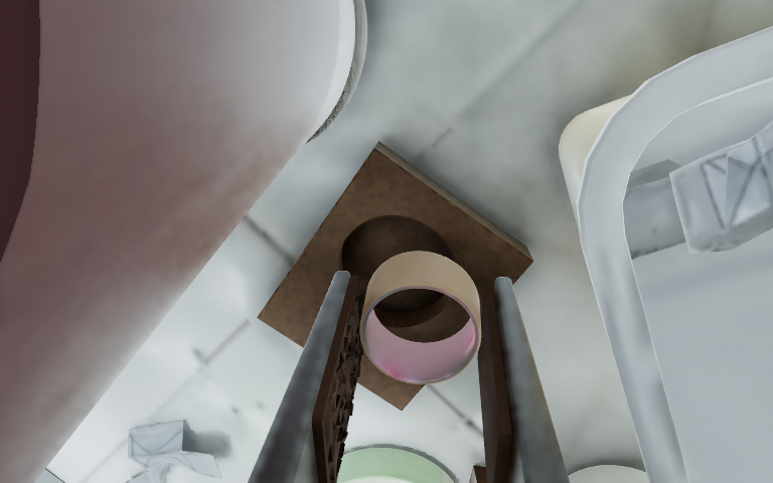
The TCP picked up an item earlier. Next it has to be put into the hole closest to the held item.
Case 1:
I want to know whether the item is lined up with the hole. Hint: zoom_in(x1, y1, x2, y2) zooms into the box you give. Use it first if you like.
zoom_in(270, 110, 590, 430)
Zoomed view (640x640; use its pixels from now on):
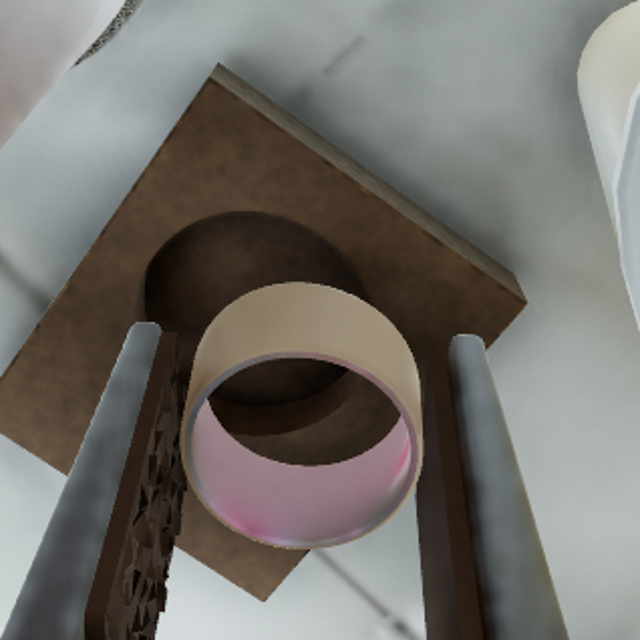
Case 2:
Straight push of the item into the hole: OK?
No. Swing the item's tail end 7 deg to the near side, pivoting on its leading end. Shift the item 0.0085 m left. Then push it straight in.
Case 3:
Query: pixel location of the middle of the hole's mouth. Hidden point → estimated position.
(253, 326)
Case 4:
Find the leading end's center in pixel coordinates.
(306, 381)
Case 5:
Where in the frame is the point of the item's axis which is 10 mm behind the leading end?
(303, 422)
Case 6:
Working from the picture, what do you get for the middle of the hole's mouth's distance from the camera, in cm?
16.4 cm
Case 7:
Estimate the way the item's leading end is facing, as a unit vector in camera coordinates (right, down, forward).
[0.09, -0.44, 0.89]
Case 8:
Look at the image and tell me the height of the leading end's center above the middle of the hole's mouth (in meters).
0.0141
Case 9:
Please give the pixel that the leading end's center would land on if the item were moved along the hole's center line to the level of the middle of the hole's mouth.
(308, 341)
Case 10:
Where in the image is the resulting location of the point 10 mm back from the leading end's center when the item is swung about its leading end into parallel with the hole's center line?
(304, 415)
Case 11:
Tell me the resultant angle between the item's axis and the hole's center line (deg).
7
